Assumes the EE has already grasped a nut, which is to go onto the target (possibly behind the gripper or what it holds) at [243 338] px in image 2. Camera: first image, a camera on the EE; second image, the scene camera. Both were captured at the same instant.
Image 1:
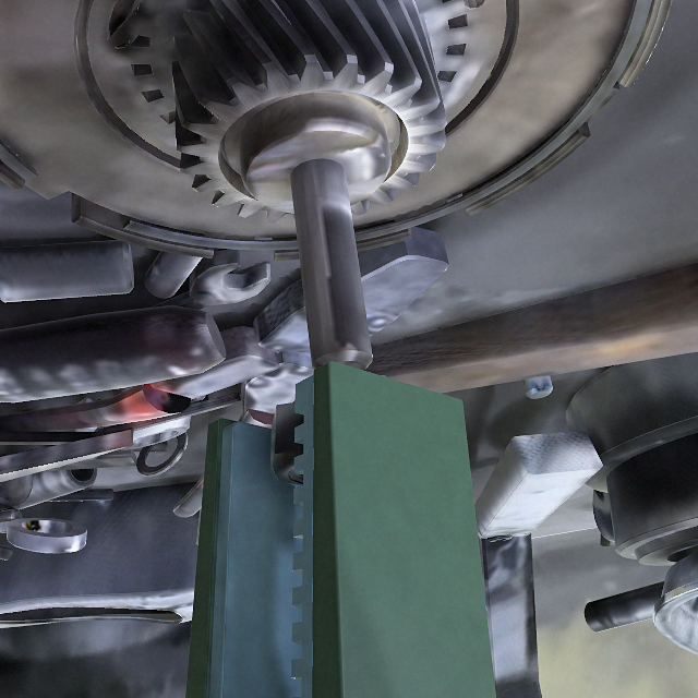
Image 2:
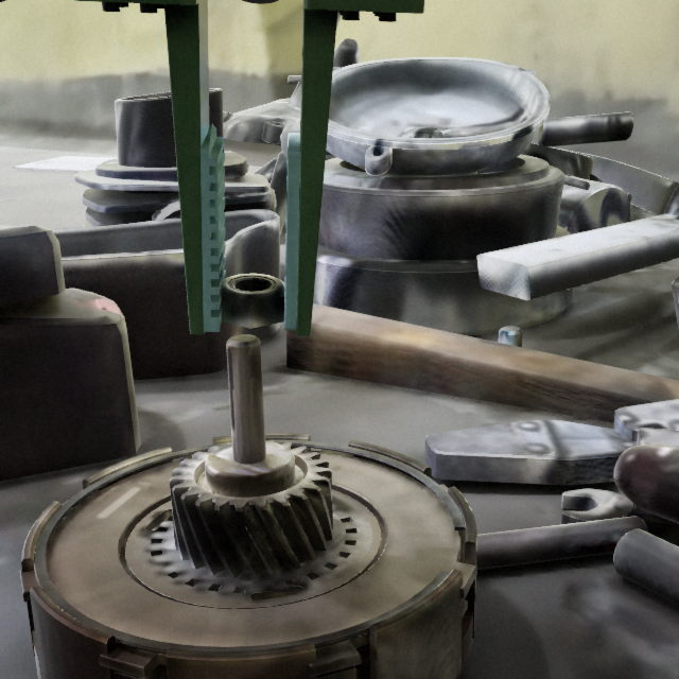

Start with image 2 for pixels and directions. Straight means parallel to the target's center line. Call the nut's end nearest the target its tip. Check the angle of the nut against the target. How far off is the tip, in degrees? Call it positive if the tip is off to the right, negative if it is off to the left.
-3°
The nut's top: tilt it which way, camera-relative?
Away from the camera.
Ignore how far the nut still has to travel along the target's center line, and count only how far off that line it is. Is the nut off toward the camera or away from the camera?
toward the camera
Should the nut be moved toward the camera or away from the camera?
away from the camera
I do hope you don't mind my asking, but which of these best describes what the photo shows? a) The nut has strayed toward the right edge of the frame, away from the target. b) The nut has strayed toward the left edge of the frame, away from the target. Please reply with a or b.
a
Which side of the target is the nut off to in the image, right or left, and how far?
Right, 2.7 mm
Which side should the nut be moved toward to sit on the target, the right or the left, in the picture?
left
